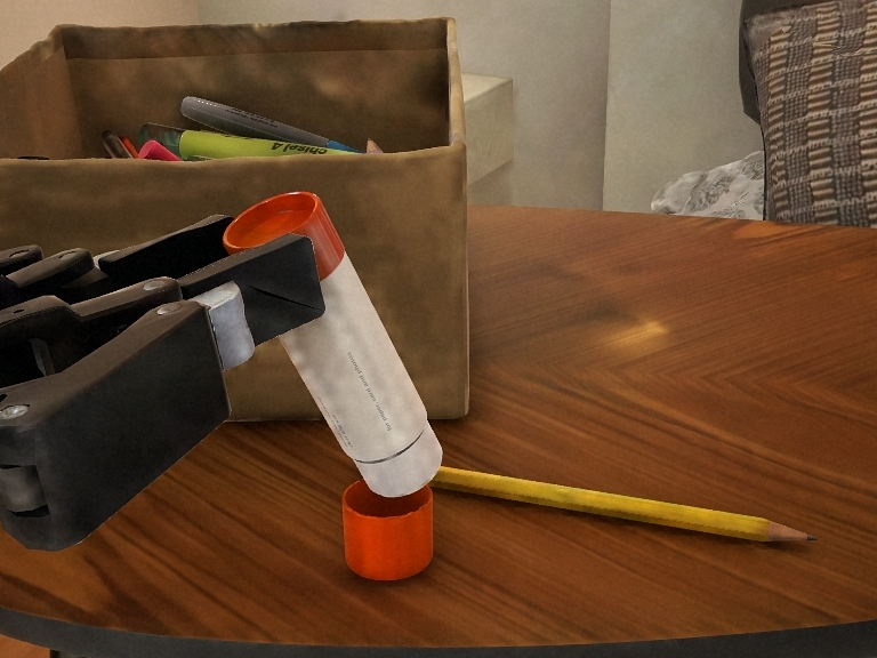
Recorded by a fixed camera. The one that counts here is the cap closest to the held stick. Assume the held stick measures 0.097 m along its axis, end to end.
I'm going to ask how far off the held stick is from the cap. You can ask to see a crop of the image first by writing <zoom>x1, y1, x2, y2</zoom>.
<zoom>210, 270, 580, 640</zoom>
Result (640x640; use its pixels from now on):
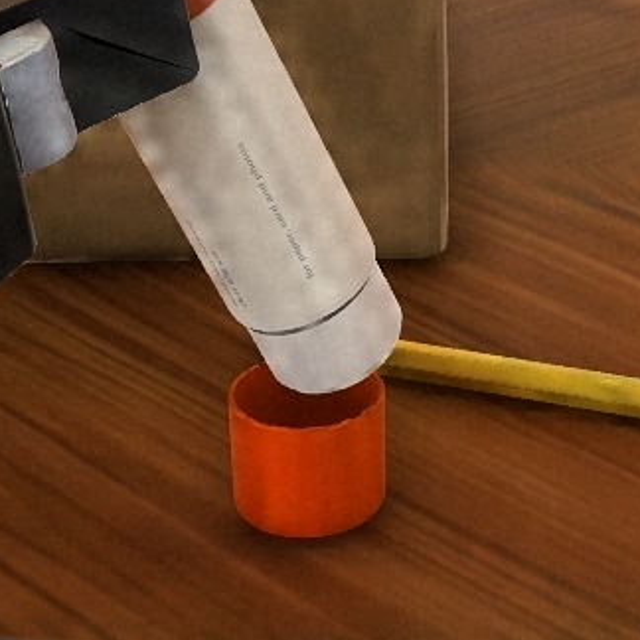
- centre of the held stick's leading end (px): (342, 350)
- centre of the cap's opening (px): (306, 391)
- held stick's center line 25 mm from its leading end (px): (285, 247)
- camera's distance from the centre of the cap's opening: 40.2 cm
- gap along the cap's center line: 0.009 m
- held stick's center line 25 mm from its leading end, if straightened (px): (337, 222)
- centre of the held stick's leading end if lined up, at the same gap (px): (304, 347)
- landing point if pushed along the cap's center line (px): (343, 394)

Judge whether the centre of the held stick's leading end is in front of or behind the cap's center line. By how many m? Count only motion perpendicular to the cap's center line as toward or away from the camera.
0.001 m in front

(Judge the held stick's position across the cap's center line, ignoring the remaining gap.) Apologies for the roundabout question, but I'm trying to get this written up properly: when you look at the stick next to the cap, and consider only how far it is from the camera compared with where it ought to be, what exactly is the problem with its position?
It's too close to the camera

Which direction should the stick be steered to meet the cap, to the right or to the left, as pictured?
It should be steered to the left.

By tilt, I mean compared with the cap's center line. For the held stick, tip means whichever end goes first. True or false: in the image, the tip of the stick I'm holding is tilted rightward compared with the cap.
True

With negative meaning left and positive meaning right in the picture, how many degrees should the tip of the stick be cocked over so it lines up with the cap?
-21°

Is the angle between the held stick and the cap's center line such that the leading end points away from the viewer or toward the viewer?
away

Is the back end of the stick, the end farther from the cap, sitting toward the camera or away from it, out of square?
Toward the camera
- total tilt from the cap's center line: 24°
